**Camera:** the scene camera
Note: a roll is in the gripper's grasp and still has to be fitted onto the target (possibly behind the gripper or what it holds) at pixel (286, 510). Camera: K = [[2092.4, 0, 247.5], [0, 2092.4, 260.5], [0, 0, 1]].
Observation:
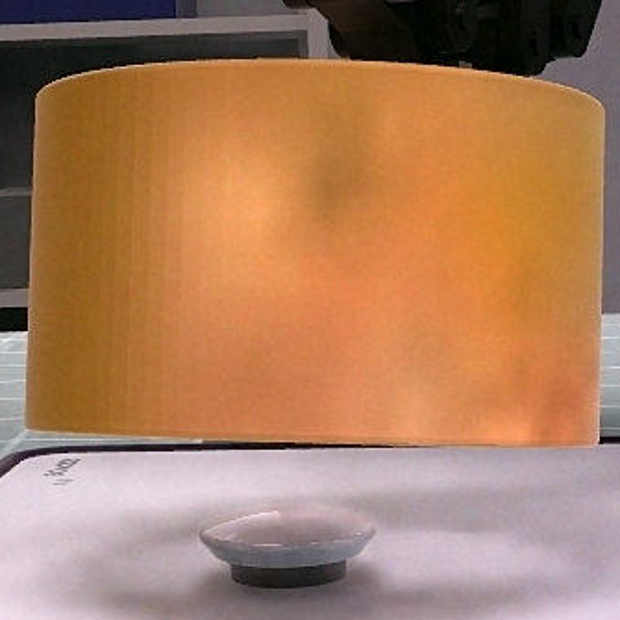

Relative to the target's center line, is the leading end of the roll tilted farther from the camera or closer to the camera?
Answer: Closer

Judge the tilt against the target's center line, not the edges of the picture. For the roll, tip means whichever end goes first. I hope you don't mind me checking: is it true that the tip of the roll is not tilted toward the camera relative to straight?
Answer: No

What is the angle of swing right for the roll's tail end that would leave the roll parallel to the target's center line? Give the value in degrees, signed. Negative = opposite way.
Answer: -3.4

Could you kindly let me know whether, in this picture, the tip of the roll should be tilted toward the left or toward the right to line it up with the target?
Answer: The tip should be tilted toward the right.

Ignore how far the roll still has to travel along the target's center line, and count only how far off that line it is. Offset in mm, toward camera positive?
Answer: -3.4 mm

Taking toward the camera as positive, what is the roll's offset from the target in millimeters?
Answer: -3.4 mm

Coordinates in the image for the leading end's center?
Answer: (310, 439)

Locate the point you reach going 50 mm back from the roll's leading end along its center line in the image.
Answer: (318, 140)

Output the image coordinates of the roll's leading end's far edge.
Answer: (306, 435)

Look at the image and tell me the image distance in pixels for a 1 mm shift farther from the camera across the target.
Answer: 1.2

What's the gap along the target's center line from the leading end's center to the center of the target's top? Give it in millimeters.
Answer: 11.3 mm

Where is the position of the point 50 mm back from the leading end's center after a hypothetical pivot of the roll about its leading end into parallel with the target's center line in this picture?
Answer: (300, 138)

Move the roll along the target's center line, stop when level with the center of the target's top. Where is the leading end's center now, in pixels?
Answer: (312, 505)
